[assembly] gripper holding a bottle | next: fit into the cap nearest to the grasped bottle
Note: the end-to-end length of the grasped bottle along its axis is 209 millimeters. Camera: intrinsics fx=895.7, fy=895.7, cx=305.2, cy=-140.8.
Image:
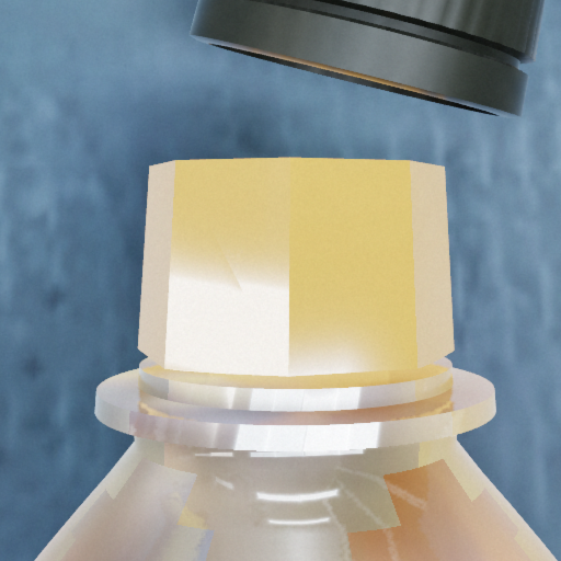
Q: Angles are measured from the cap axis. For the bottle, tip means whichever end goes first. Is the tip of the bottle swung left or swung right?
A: It's swung left.
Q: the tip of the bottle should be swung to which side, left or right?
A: right
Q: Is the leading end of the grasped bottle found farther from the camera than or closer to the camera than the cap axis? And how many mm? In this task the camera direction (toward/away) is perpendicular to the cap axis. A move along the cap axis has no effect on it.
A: Unclear from this view: probably between 14.0 mm closer and 0.0 mm. I'd look again from closer, or from another side.
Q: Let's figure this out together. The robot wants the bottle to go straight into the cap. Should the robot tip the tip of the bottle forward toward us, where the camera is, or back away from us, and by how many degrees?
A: Forward toward us, 7 degrees.
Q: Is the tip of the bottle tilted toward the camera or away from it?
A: away
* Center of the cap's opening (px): (351, 78)
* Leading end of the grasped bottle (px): (296, 165)
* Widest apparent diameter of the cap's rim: 300 px
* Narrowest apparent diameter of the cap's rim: 8 px
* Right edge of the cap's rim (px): (498, 115)
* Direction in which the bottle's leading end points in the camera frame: [0.00, -0.93, 0.37]
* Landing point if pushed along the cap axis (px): (318, 70)
